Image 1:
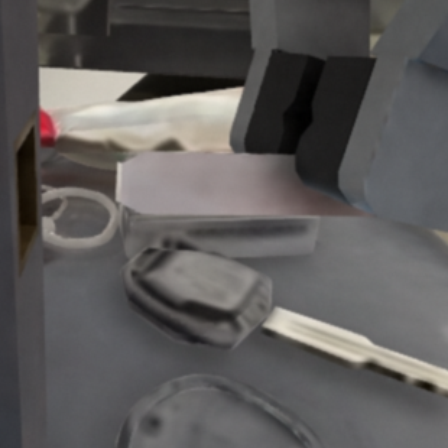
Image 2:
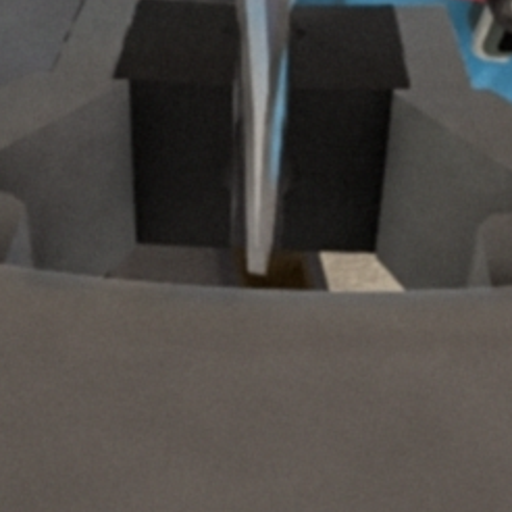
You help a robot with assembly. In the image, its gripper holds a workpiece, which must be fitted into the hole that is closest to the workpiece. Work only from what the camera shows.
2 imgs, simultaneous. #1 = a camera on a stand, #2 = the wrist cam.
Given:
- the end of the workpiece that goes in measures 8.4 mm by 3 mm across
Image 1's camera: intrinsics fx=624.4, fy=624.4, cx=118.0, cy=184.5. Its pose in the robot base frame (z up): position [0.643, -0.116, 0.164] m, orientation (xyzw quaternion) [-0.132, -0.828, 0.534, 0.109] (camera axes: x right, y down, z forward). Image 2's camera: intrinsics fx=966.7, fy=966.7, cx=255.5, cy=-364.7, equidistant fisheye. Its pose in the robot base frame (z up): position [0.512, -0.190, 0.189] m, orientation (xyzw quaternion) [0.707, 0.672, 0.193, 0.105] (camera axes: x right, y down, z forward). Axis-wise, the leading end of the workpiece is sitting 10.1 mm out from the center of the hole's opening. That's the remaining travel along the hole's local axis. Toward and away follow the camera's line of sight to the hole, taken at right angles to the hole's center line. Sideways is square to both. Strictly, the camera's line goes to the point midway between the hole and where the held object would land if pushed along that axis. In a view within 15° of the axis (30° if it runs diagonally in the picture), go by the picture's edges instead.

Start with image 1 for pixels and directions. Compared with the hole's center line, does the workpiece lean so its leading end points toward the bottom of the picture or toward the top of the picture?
Down
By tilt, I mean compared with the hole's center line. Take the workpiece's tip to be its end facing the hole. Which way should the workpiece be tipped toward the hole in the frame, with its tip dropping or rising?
rising
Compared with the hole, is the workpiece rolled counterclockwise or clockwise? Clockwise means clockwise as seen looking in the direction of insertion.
Clockwise
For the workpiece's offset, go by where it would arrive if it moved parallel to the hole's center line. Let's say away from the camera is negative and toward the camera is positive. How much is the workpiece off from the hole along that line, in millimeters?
-6.9 mm
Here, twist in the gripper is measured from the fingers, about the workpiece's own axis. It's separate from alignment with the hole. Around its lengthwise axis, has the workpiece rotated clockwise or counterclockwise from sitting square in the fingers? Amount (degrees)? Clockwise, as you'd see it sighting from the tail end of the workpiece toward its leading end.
Clockwise, 7 deg
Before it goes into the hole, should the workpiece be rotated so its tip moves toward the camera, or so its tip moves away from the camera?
It should be rotated so its tip moves away from the camera.
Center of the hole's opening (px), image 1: (27, 192)
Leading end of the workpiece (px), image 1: (118, 182)
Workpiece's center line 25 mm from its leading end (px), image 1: (287, 185)
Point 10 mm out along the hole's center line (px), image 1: (112, 199)
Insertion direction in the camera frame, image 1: [-0.99, -0.08, 0.07]
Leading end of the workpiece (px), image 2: (260, 257)
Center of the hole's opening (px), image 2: (281, 304)
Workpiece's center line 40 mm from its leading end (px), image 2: (268, 7)
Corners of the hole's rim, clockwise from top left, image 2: (240, 257), (300, 260), (323, 350), (260, 351)
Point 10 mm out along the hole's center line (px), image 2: (316, 268)
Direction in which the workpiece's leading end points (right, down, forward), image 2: [-0.01, 0.95, 0.31]
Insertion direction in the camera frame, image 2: [-0.40, 0.86, 0.33]
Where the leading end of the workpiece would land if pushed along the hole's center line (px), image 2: (227, 294)
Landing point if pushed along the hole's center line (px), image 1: (40, 176)
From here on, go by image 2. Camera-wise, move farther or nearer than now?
Farther
